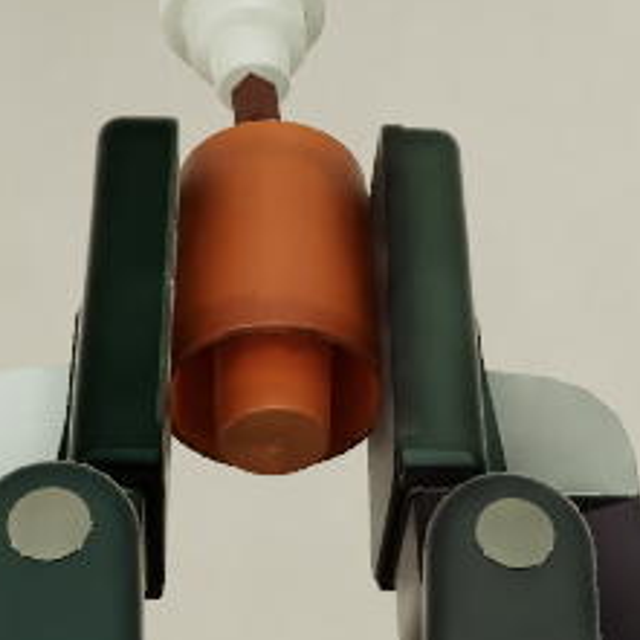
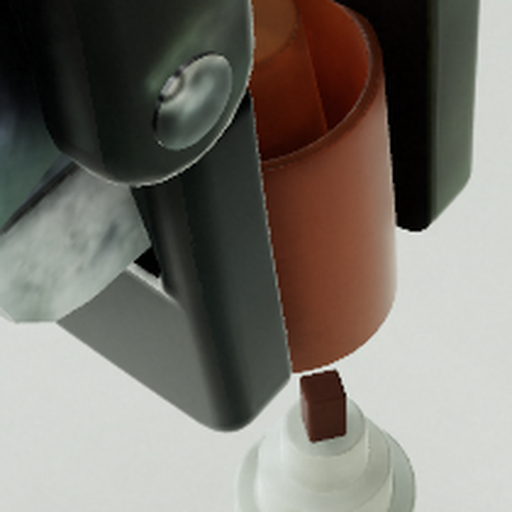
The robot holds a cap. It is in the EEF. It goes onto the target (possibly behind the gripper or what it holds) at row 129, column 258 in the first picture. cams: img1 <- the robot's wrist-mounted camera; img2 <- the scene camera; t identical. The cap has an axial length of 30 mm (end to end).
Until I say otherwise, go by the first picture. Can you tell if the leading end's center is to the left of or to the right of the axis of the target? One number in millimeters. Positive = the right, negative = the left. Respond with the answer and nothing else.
0
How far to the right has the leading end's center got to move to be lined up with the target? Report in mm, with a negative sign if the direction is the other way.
0
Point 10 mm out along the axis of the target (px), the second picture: (321, 317)
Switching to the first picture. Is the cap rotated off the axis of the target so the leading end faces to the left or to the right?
Right
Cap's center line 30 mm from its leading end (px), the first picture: (273, 442)
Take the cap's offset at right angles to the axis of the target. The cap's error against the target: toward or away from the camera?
Toward
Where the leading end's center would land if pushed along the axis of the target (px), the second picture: (293, 367)
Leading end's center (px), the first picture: (271, 190)
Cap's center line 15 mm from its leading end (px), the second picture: (263, 167)
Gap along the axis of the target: 12 mm
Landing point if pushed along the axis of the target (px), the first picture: (259, 105)
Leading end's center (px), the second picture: (289, 285)
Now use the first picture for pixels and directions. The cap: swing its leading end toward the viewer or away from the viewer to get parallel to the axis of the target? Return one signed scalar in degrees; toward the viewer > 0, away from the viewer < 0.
4
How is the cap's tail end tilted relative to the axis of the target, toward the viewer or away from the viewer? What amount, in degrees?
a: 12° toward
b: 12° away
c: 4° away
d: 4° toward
d
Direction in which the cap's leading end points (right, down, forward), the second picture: [0.01, 0.55, 0.84]
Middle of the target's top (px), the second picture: (323, 386)
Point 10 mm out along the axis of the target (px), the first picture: (268, 201)
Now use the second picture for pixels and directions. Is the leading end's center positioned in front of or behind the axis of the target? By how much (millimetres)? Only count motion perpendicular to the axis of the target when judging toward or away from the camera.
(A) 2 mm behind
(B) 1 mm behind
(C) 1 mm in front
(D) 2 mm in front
A
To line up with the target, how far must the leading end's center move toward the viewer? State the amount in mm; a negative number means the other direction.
2
